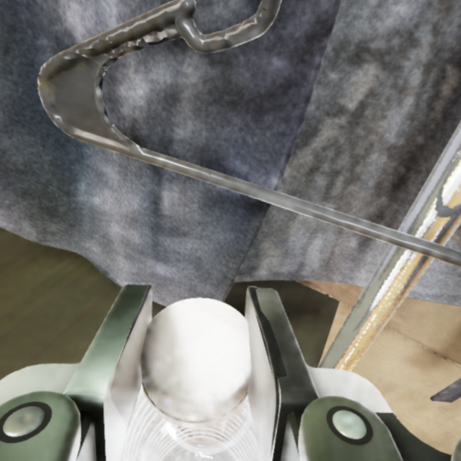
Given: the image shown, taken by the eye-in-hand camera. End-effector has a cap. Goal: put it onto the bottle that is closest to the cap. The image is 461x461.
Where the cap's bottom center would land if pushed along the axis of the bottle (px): x=197, y=388
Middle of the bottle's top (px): x=210, y=381

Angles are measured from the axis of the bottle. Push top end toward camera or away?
toward

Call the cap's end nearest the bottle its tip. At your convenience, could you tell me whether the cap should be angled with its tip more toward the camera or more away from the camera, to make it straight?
Away
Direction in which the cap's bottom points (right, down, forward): [-0.08, 0.80, 0.59]

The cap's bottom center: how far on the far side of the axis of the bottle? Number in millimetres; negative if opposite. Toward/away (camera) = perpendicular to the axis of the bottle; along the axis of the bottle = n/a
-2

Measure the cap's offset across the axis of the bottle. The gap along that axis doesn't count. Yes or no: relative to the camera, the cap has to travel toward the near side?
No
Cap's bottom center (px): x=198, y=367

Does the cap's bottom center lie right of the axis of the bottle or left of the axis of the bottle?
Left

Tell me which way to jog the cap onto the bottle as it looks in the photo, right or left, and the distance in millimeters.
Right, 3 millimeters
